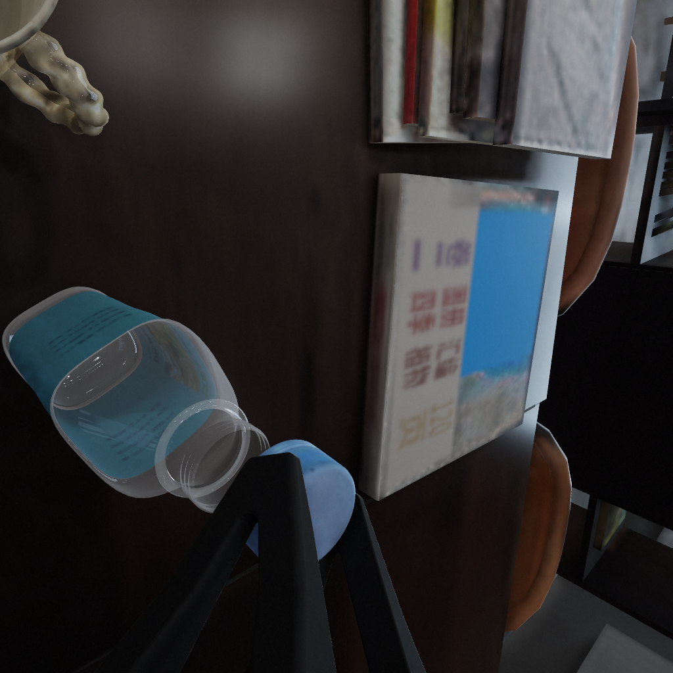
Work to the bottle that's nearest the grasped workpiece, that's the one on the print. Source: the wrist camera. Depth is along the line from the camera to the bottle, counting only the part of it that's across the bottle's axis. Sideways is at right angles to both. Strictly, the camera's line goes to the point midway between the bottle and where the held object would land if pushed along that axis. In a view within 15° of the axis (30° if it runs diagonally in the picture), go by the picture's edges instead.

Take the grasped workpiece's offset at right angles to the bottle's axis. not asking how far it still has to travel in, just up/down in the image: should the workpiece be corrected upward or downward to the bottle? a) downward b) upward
a
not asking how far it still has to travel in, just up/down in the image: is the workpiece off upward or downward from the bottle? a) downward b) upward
b
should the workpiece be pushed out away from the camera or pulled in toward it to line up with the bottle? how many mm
pulled in toward the camera, 5.3 mm
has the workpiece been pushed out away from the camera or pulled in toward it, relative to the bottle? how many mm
pushed out away from the camera, 5.3 mm
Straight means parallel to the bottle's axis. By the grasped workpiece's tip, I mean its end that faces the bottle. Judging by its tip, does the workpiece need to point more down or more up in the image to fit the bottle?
down
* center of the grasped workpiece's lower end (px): [279, 490]
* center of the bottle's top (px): [233, 470]
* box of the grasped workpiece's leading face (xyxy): [229, 438, 322, 541]
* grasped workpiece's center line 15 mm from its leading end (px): [312, 519]
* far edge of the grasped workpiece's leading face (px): [306, 511]
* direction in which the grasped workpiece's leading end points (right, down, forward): [-0.65, -0.27, 0.71]
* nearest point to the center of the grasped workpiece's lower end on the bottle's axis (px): [261, 492]
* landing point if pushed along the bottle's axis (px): [251, 469]
